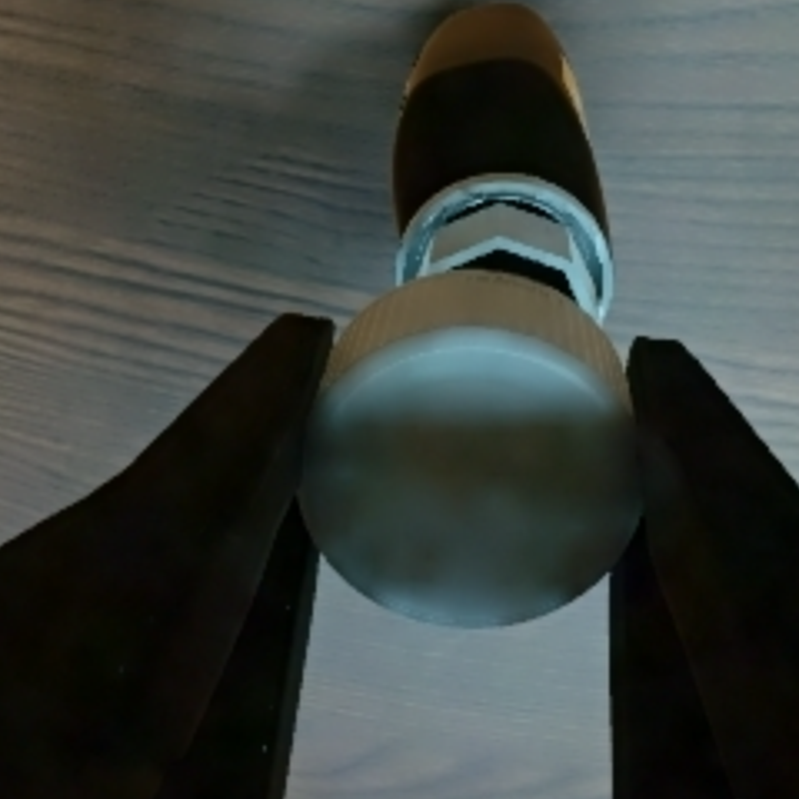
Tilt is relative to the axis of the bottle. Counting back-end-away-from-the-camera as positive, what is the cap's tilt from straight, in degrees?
-7 degrees

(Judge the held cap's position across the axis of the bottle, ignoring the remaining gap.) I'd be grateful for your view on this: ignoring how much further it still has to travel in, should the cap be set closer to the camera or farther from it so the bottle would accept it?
farther

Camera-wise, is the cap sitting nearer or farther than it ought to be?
nearer

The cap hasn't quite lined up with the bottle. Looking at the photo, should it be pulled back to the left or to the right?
It should be pulled back to the right.

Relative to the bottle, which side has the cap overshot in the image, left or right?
Left
